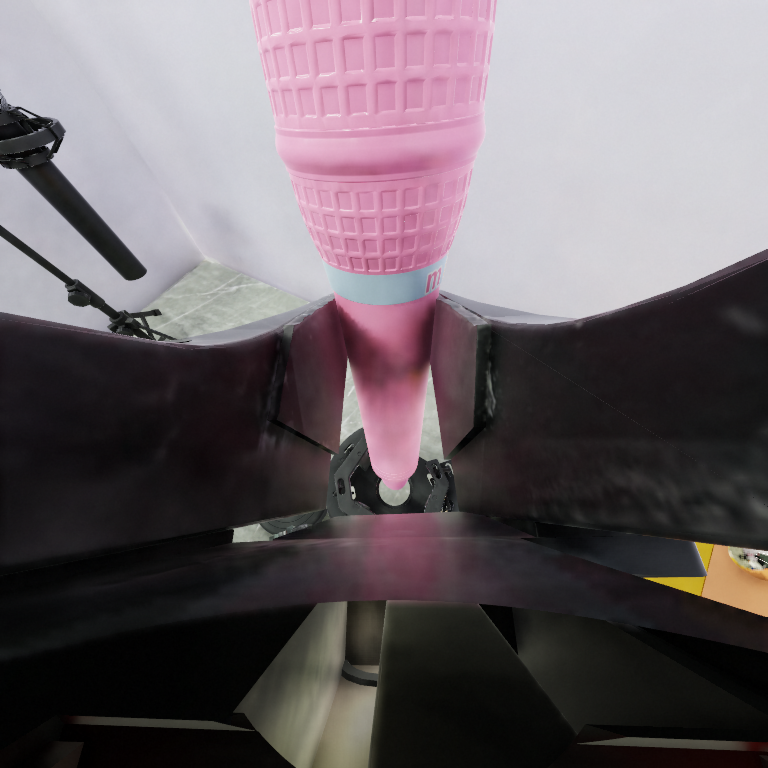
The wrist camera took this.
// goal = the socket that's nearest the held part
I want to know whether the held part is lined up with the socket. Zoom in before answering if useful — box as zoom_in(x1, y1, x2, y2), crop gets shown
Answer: zoom_in(340, 420, 440, 520)
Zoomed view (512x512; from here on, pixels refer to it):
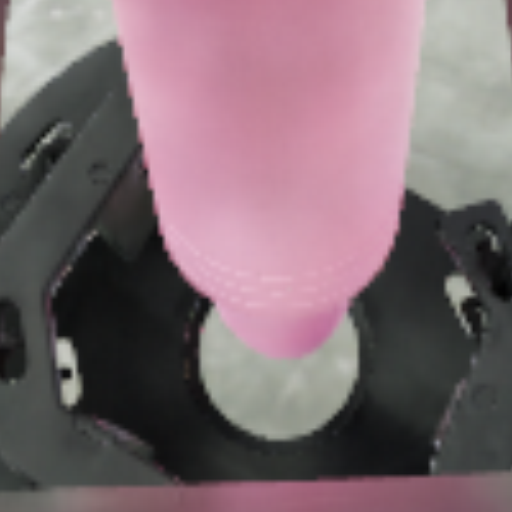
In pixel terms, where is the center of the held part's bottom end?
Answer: (283, 308)
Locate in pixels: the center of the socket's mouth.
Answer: (275, 350)
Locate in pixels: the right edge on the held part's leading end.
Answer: (339, 308)
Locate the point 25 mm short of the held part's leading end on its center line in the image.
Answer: (280, 237)
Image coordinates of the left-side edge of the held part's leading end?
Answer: (228, 308)
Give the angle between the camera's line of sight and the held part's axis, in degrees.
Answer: 22
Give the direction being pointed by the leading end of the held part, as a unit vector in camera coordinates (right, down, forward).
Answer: [0.05, 0.66, 0.75]
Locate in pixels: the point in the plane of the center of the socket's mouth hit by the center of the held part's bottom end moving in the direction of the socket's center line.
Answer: (286, 333)
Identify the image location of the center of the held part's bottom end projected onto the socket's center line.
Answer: (272, 327)
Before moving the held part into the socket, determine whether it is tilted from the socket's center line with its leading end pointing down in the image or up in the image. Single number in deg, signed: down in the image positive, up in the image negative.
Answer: 14
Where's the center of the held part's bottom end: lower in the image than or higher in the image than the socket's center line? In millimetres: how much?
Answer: 2.8 mm higher
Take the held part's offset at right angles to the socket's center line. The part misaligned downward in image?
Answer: No
